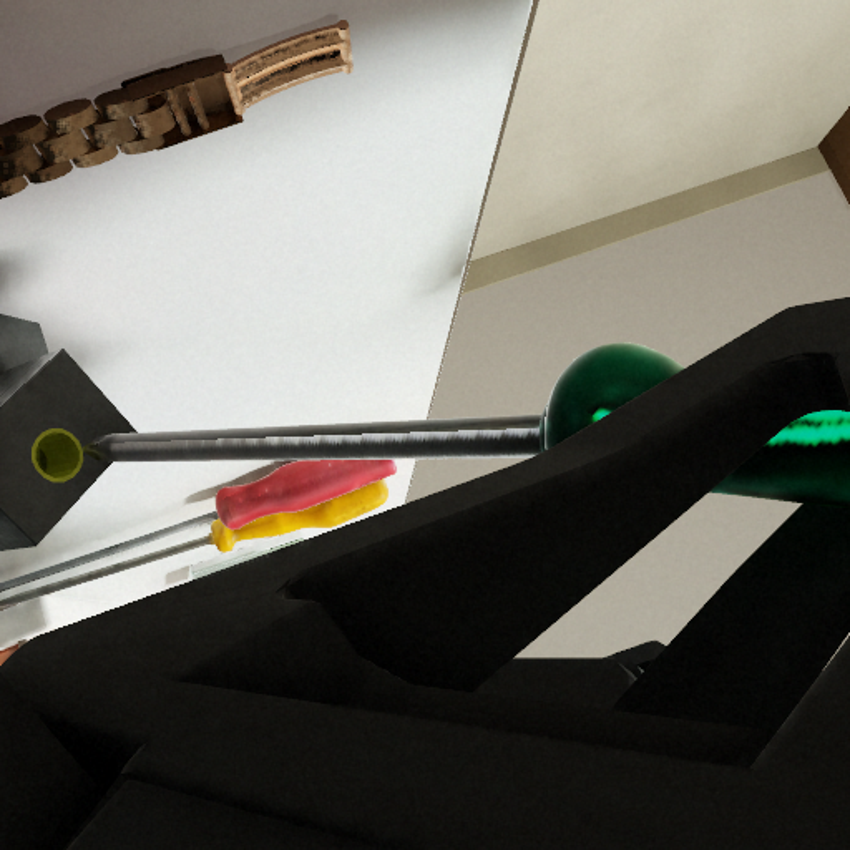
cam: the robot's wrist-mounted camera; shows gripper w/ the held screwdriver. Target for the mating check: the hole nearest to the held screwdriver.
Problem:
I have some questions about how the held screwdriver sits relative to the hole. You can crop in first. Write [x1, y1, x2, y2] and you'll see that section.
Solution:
[0, 360, 170, 530]
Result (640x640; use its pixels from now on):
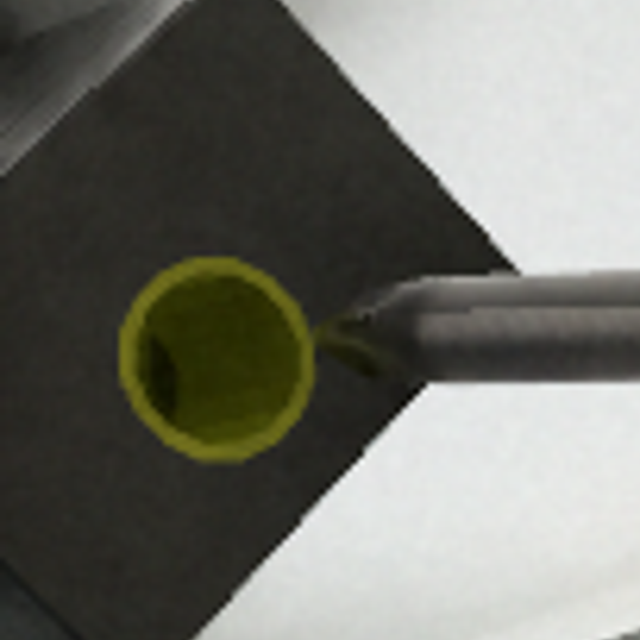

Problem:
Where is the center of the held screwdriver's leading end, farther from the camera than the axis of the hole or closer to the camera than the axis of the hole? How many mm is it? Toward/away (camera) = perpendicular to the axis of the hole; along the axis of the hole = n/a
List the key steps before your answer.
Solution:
Leading end at [313, 335], hole at [218, 358]
Gap along the axis ≈ 10.6 mm
Pushed straight in, it lands at [218, 359]
Its miss has a component of 0.6 px closer to the camera
Scale that way ≈ 16.94 px/mm
Offset = 0.6 / 16.94 = 0.0 mm
Final answer: 0.0 mm

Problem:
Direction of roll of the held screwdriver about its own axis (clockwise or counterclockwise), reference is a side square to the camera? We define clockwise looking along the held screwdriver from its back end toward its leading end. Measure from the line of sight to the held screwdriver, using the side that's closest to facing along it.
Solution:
Counterclockwise

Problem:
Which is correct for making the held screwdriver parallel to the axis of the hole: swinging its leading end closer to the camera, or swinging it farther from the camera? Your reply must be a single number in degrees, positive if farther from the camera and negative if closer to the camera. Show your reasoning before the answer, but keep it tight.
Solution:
If it were straight, the held screwdriver would be seen about 29° from end-on
It's seen about 27° from end-on
Its back end leans 29 - 27 = 2° closer to the camera, so its leading end points farther from the camera
Final answer: -2

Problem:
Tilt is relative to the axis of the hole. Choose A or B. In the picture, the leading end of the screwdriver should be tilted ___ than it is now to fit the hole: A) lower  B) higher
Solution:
A

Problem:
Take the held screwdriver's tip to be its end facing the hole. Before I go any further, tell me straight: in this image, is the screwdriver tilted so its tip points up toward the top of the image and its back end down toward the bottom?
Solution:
Yes
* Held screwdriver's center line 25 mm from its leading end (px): [559, 328]
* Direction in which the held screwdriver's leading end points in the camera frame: [-0.72, 0.03, 0.69]
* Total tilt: 6 degrees
